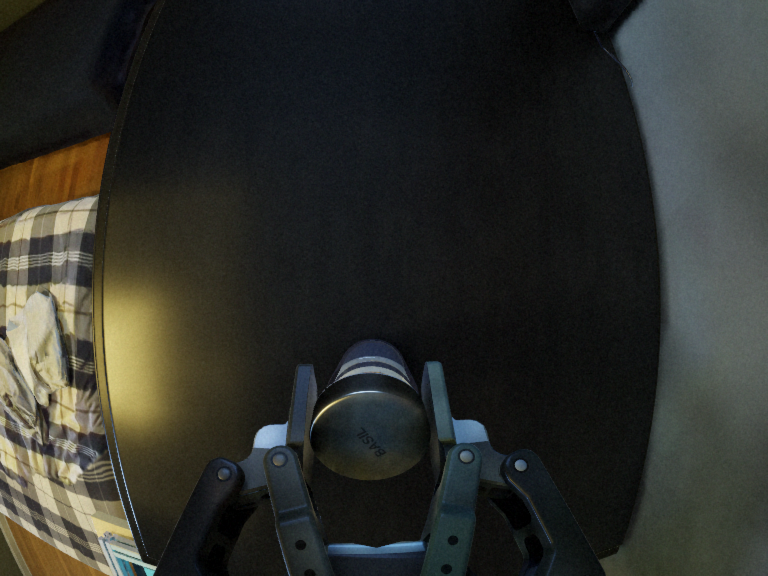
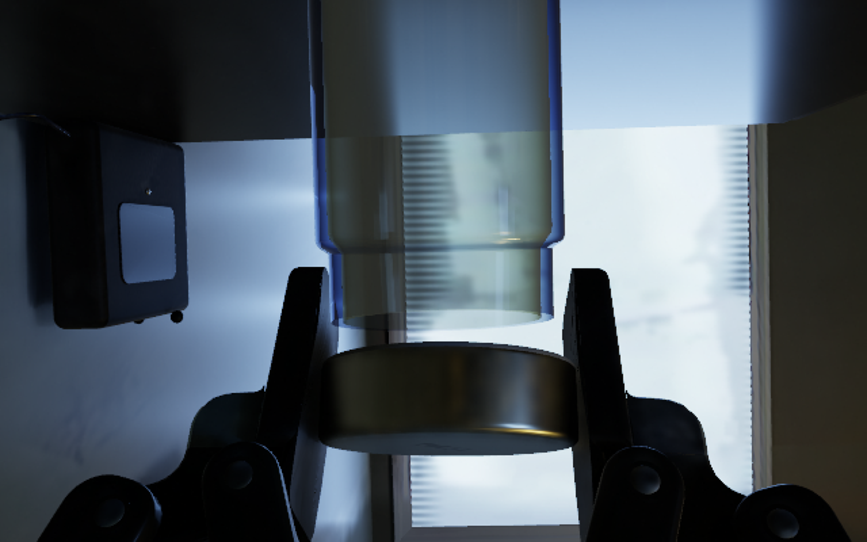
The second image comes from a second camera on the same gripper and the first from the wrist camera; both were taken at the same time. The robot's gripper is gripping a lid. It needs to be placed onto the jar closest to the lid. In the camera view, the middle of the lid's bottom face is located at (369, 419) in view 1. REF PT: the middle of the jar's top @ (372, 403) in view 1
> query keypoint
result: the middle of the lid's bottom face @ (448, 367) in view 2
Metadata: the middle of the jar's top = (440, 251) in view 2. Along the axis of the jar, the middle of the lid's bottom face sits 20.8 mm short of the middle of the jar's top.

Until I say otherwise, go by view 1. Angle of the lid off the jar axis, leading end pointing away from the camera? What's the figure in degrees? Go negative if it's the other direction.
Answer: -19

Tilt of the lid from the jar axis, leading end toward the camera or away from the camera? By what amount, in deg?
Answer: Toward, 19°

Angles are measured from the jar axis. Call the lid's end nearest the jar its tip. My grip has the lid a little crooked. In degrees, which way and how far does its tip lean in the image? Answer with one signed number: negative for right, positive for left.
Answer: 2°

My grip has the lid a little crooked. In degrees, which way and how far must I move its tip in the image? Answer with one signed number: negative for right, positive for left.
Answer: -2°
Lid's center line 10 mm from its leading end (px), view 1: (369, 435)
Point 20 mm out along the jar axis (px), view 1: (371, 417)
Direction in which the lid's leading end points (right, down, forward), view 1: [-0.05, -0.30, 0.95]
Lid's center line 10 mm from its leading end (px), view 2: (448, 424)
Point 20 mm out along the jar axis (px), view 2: (443, 363)
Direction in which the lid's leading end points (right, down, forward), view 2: [0.01, -0.95, 0.30]
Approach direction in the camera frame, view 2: [-0.03, -1.00, -0.03]
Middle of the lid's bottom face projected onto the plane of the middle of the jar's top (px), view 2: (445, 251)
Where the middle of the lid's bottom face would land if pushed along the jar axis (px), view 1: (370, 404)
